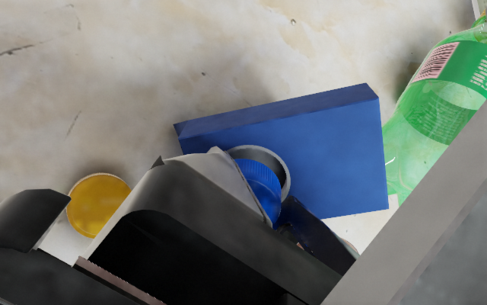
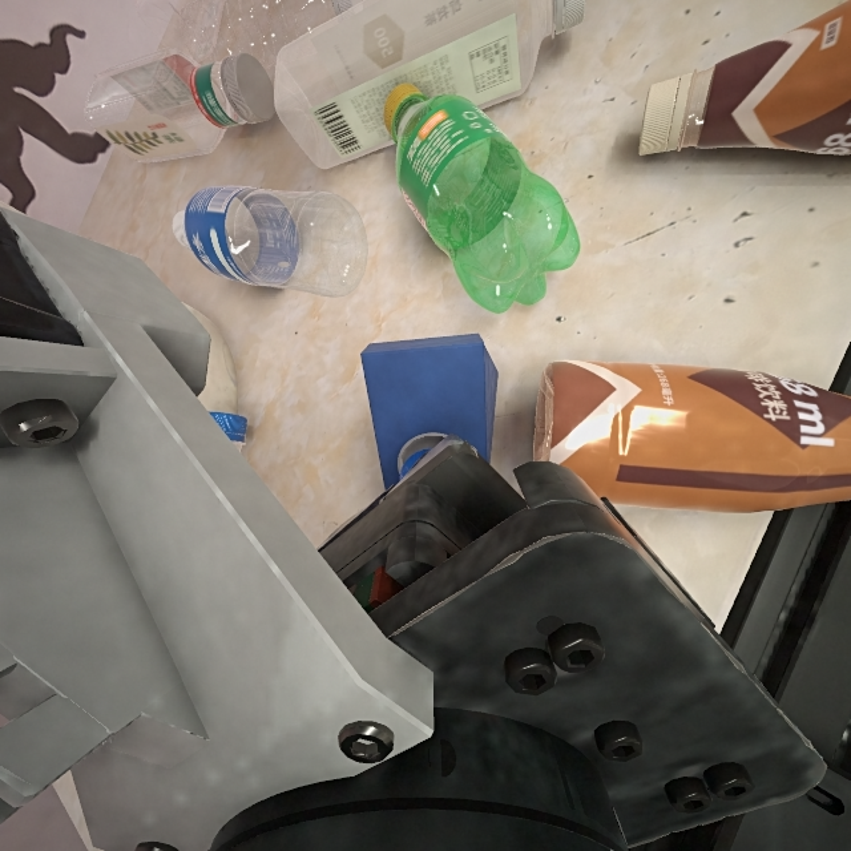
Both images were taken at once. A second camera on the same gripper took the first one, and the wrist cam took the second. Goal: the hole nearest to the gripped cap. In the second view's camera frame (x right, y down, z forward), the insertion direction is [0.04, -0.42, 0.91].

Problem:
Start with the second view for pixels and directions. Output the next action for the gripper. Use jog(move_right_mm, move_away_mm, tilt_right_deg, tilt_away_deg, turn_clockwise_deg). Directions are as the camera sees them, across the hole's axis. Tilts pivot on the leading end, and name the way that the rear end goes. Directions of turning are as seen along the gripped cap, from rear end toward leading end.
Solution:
jog(-0.3, -2.2, -2, 1, 0)
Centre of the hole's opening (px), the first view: (249, 181)
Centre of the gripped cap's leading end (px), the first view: (243, 191)
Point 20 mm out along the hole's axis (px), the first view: (246, 210)
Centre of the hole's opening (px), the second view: (433, 465)
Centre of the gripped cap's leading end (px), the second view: (433, 477)
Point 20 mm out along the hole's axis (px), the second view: (432, 491)
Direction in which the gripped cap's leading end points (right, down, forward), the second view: [0.01, -0.41, 0.91]
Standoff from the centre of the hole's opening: 6.9 mm
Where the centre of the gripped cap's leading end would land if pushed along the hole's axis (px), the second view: (434, 469)
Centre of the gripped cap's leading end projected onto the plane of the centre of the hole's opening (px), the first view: (244, 182)
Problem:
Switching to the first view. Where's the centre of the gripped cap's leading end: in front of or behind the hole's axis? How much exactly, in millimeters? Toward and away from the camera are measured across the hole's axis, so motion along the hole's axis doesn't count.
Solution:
0.8 mm behind
